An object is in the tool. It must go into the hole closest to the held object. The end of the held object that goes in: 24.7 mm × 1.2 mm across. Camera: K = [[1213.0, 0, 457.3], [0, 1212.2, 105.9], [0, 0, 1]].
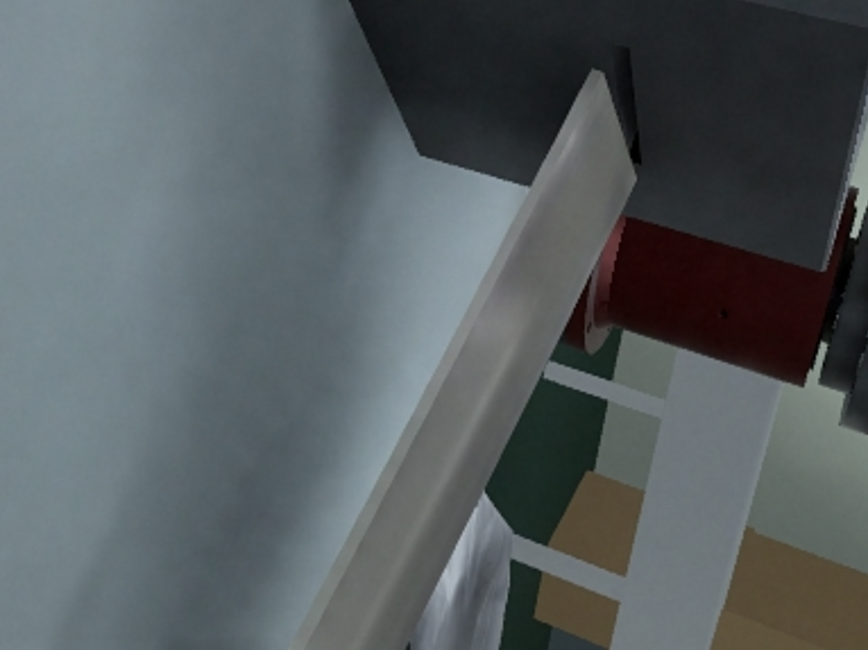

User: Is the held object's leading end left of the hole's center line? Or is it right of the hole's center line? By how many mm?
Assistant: left, 0.3 mm
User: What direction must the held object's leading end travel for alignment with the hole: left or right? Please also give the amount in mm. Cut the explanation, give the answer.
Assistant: right, 0.3 mm
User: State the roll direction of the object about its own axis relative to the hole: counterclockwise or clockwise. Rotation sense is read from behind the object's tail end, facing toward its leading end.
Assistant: counterclockwise
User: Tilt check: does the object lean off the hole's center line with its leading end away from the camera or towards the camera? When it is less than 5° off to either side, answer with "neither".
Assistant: neither
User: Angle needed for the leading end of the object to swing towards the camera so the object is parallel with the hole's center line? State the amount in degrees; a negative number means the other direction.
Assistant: -1
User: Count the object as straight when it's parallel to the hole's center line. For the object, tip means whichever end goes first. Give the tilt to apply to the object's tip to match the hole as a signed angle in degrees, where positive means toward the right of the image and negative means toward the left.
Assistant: -6°
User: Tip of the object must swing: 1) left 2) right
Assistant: 1
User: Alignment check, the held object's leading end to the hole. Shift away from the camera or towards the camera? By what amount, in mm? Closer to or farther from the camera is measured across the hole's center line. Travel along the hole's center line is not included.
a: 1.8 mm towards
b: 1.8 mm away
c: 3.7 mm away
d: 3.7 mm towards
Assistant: a
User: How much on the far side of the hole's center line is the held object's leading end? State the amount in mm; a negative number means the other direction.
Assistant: 1.8
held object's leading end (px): [618, 123]
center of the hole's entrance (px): [627, 109]
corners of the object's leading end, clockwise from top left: [596, 59], [608, 62], [637, 179], [627, 176]
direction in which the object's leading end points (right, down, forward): [0.46, -0.81, 0.37]
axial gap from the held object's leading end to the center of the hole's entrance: 1.1 mm
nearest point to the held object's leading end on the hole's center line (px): [624, 118]
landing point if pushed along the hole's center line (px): [621, 115]
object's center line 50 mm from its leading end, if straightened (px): [440, 599]
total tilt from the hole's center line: 6°
